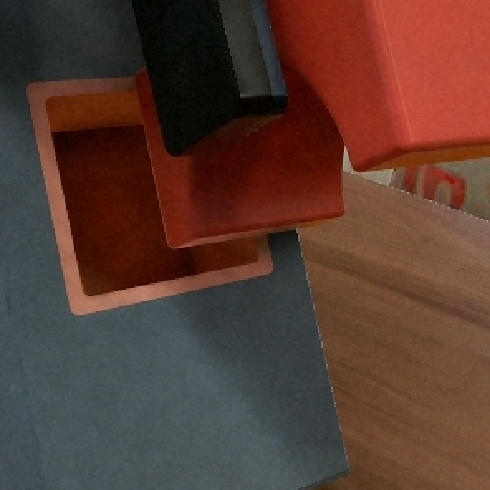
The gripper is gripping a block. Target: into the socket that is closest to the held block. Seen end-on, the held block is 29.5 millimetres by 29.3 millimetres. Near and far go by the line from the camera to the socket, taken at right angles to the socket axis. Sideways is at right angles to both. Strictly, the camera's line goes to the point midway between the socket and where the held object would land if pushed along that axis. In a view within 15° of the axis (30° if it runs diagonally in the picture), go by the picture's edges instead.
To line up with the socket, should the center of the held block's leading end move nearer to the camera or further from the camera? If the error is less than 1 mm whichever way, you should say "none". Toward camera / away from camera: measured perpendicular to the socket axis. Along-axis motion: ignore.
Nearer

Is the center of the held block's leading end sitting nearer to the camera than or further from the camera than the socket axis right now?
Further

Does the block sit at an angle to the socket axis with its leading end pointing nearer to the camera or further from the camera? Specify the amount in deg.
Nearer, 2 degrees

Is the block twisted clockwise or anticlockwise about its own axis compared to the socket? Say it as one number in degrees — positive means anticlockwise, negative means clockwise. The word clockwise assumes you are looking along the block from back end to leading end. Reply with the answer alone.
-1

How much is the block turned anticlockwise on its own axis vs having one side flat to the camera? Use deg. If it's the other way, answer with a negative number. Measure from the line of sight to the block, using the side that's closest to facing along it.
-20

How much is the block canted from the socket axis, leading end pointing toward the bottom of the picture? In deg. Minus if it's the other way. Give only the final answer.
1
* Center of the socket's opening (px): (158, 183)
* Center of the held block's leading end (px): (227, 154)
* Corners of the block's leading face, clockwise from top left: (130, 73), (280, 70), (314, 227), (166, 250)
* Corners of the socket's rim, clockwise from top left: (43, 96), (222, 85), (260, 262), (84, 297)
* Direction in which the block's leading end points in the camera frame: [-0.58, 0.21, 0.79]
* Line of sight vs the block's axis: 33 degrees
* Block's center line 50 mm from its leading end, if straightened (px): (411, 61)
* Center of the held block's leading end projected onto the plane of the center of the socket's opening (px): (223, 156)
